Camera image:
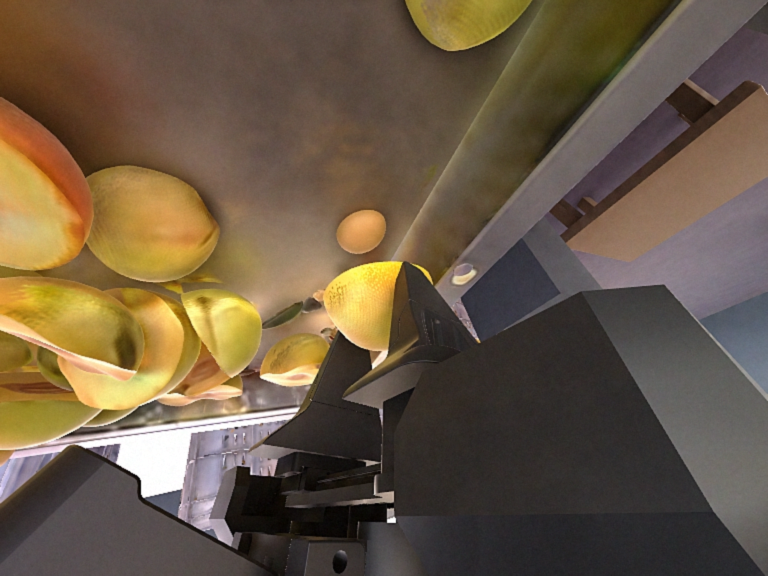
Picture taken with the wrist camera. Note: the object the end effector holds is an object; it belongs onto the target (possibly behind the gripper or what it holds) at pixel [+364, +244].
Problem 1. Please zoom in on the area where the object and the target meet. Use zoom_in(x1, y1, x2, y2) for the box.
zoom_in(280, 200, 440, 360)
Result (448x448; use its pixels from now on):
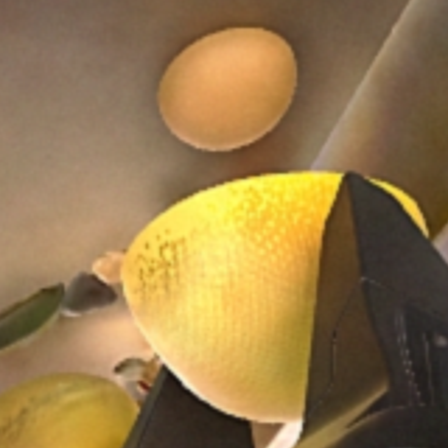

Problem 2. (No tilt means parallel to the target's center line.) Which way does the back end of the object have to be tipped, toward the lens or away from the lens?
Toward the lens

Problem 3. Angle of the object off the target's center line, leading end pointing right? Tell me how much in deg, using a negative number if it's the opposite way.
-0.6

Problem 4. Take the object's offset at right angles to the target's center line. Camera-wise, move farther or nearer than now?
Nearer

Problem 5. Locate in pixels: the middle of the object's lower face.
(281, 259)

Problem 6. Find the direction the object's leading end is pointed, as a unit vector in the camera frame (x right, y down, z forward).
[-0.24, -0.84, 0.49]

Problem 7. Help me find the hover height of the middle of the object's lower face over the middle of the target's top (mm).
35

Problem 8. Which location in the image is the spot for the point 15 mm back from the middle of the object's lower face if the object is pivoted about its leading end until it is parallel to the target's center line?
(299, 327)

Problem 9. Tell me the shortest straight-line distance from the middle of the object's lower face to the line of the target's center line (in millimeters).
2
